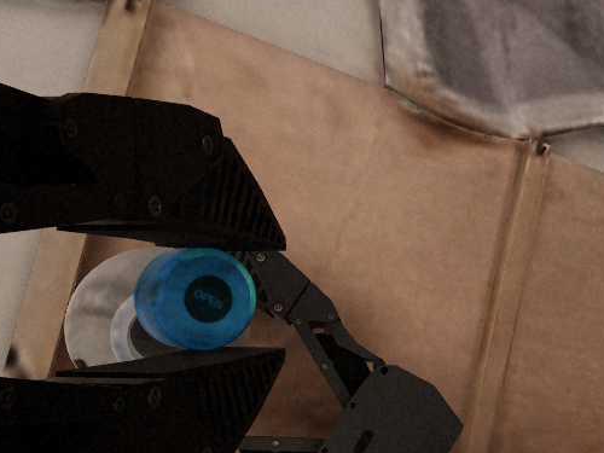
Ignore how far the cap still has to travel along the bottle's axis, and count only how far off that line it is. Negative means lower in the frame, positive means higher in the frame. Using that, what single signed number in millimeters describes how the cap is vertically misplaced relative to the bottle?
+12.7 mm
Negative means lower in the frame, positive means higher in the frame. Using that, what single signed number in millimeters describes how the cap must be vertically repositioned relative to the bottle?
-12.7 mm
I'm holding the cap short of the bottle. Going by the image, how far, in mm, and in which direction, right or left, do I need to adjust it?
5.2 mm, left
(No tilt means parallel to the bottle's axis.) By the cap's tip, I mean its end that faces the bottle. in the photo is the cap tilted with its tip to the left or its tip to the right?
left
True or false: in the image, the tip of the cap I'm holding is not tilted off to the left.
False
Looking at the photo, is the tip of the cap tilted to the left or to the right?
To the left.
